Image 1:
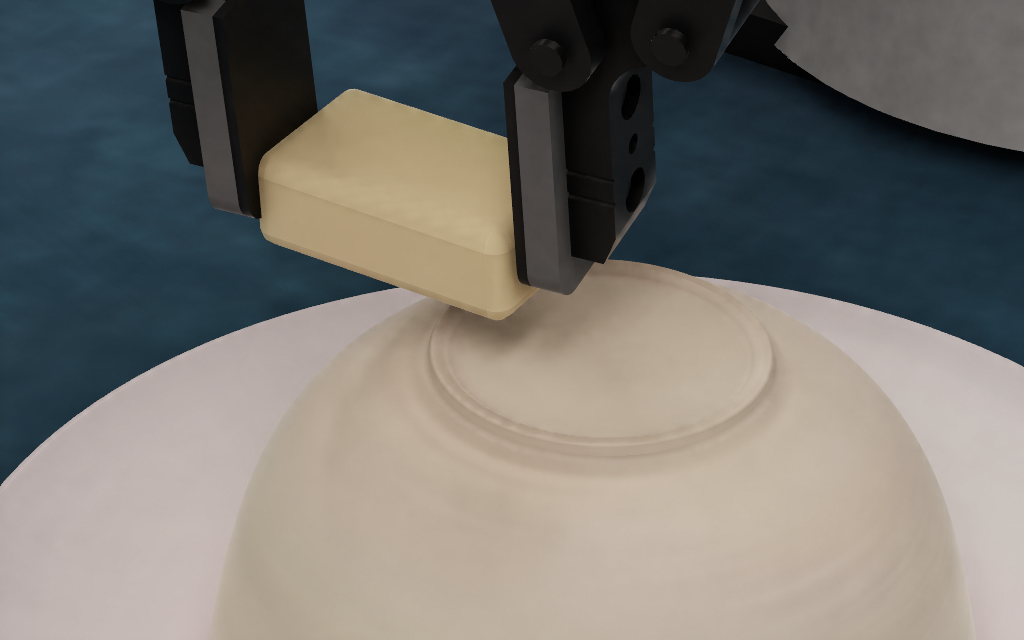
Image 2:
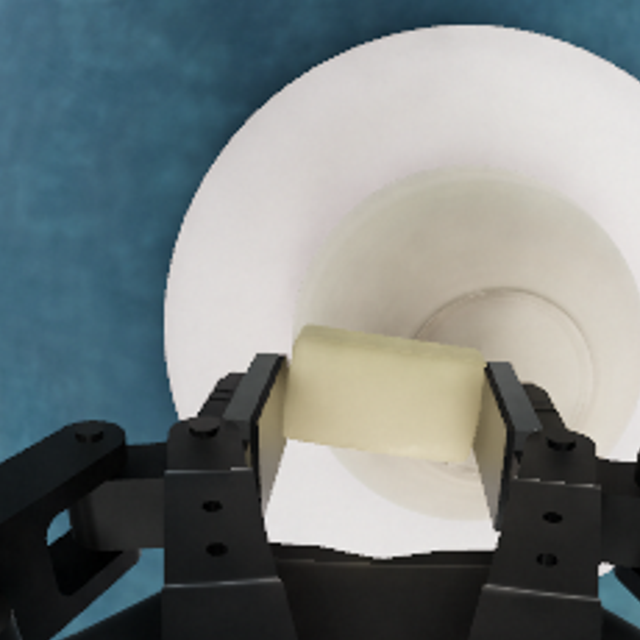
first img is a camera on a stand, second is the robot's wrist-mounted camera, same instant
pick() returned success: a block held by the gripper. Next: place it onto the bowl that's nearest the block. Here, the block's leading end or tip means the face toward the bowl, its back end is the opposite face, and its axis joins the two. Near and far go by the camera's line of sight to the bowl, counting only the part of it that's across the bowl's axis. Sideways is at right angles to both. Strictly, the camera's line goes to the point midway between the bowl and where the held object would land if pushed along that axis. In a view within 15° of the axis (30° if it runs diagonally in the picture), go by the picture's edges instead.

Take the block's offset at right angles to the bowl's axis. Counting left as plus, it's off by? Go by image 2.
25.7 mm
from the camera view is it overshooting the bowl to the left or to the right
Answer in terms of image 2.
to the left
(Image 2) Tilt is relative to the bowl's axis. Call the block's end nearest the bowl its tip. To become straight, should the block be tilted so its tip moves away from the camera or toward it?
It should be tilted so its tip moves away from the camera.
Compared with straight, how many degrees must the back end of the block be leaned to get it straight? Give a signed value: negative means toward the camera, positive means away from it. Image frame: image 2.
-4°
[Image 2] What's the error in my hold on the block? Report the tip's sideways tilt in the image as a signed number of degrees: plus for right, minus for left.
2°
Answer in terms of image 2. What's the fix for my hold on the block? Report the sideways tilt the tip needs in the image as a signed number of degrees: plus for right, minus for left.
-2°
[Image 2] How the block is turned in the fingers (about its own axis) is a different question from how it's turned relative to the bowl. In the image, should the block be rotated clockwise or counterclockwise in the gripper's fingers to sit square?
counterclockwise
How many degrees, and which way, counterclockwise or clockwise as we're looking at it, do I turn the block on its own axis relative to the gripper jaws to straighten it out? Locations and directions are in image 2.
7 degrees counterclockwise
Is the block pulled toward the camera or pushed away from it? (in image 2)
pulled
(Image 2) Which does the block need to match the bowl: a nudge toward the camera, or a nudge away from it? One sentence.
It needs a nudge away from the camera.
